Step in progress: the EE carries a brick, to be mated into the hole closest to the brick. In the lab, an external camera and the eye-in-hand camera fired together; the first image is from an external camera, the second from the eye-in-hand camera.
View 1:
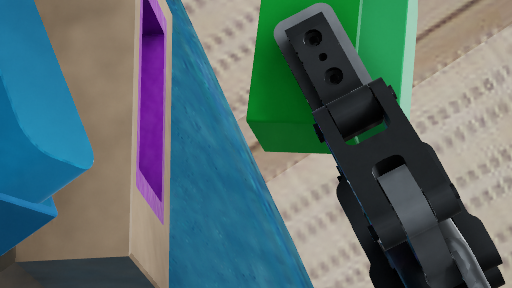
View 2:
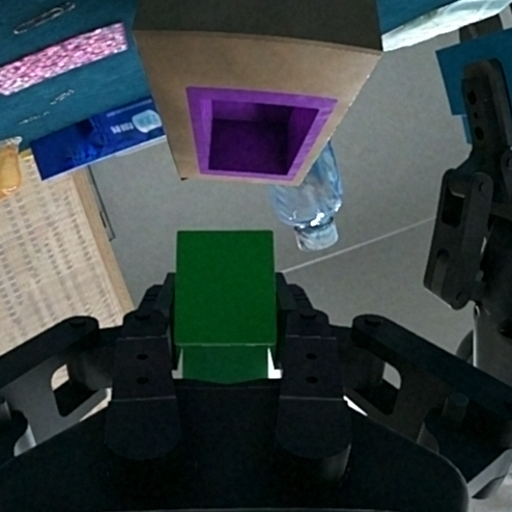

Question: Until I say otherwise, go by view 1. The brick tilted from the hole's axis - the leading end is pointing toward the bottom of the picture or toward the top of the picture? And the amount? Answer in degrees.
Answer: up, 4.9 degrees

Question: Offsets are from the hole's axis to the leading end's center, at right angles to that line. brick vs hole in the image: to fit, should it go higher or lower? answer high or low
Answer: low

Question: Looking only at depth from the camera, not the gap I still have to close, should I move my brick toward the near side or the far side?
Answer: Toward the near side.

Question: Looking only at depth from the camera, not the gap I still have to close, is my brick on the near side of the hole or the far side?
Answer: It's on the far side.

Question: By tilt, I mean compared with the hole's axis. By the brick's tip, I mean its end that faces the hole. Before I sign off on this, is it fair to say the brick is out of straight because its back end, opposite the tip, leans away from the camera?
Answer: No

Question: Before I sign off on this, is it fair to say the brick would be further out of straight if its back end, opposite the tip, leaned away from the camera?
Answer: No
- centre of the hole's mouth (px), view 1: (152,97)
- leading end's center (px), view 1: (265,56)
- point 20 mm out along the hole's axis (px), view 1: (208,93)
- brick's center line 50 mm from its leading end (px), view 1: (405,58)
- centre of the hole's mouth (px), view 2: (252,144)
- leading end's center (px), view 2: (224,253)
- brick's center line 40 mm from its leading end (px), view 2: (225,357)
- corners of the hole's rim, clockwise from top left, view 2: (200,99), (320,108), (286,175), (207,169)
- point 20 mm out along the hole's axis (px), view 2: (250,196)
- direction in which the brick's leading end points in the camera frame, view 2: [0.00, -0.95, 0.30]
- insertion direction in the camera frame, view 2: [0.07, -0.98, 0.18]
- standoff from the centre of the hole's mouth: 39.1 mm
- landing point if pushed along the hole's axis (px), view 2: (231,158)
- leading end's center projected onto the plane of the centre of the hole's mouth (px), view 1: (157,64)
